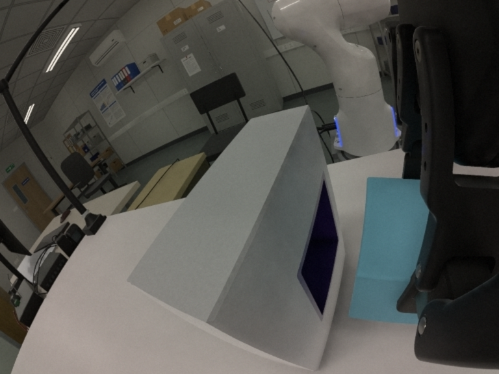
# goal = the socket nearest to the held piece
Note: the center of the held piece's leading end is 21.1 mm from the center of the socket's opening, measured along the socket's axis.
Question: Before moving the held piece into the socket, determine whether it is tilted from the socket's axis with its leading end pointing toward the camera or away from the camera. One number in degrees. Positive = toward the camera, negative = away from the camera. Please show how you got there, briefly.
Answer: If it were straight, the held piece would be seen about 86° from end-on
It's seen about 89° from end-on
Its back end leans 89 - 86 = 3° away from the camera, so its leading end points toward the camera
Answer: +3
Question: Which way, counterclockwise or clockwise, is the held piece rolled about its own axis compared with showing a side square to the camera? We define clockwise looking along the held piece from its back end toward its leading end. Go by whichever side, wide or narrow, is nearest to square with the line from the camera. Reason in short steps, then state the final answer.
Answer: Across its leading end, its midline runs from [350, 301] to [365, 212]
Square to the camera, that would run from [350, 303] to [366, 200]
So it's rolled about 32° clockwise
Answer: Clockwise
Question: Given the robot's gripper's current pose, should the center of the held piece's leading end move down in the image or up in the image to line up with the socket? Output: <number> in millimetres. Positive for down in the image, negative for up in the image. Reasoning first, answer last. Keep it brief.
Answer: Leading end at [360, 252], socket at [325, 251]
Gap along the axis ≈ 21.1 mm
Pushed straight in, it lands at [325, 251]
Its miss has a component of 0.1 px up in the image
Scale that way ≈ 1.68 px/mm
Offset = 0.1 / 1.68 = 0.1 mm
Answer: +0.1
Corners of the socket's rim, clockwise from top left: [323, 177], [338, 240], [322, 316], [300, 272]
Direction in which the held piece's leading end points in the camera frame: [-0.85, -0.04, 0.52]
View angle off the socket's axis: 77 degrees
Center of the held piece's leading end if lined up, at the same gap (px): [360, 252]
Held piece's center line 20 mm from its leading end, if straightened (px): [394, 251]
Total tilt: 7 degrees
